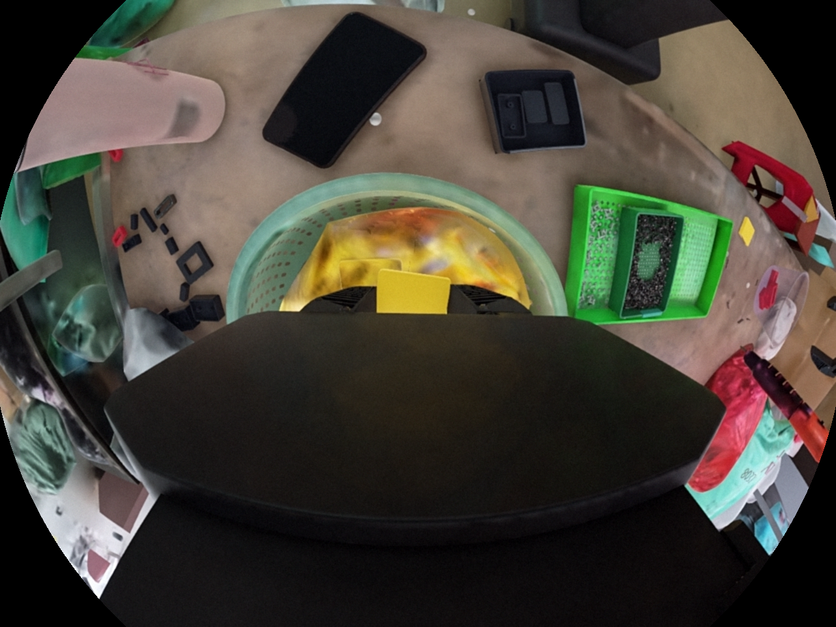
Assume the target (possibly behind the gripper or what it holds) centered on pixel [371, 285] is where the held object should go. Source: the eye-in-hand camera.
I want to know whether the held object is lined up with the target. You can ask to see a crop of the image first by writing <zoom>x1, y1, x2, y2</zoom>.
<zoom>260, 150, 540, 430</zoom>
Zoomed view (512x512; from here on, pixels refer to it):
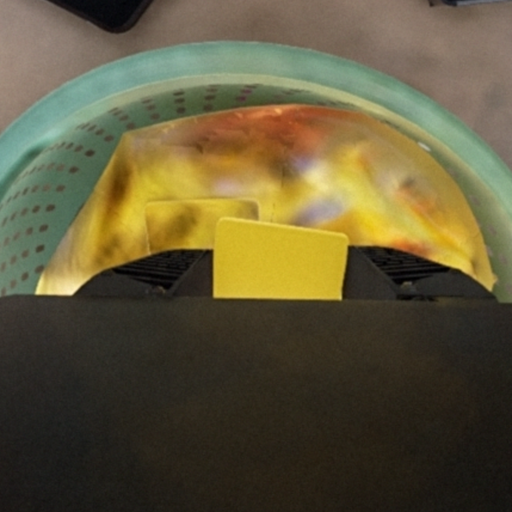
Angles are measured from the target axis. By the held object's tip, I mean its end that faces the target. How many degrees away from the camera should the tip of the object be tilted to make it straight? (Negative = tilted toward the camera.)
-14°
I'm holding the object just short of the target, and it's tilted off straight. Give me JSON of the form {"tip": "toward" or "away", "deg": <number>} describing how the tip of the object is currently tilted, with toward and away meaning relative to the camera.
{"tip": "away", "deg": 14}
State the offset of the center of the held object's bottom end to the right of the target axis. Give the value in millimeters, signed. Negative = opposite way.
25.6
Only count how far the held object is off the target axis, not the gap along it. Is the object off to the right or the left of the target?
It's off to the right.
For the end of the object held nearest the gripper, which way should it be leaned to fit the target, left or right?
right
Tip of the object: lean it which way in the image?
Left
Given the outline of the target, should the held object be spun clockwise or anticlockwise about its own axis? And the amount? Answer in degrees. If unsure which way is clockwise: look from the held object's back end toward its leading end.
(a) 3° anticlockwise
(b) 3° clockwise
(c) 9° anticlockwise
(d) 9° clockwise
c
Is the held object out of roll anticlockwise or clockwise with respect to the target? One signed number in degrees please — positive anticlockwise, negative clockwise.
-9
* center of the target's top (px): (203, 248)
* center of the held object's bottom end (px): (277, 275)
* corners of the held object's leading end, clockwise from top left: (220, 215), (348, 234), (331, 332), (208, 315)
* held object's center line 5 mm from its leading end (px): (276, 278)
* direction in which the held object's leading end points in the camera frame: [0.00, -0.25, 0.97]
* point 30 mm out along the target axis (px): (189, 288)
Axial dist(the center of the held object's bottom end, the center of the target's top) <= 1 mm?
no
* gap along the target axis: 19.1 mm
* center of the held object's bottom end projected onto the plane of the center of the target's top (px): (277, 250)
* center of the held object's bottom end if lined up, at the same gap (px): (194, 272)
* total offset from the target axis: 26.0 mm
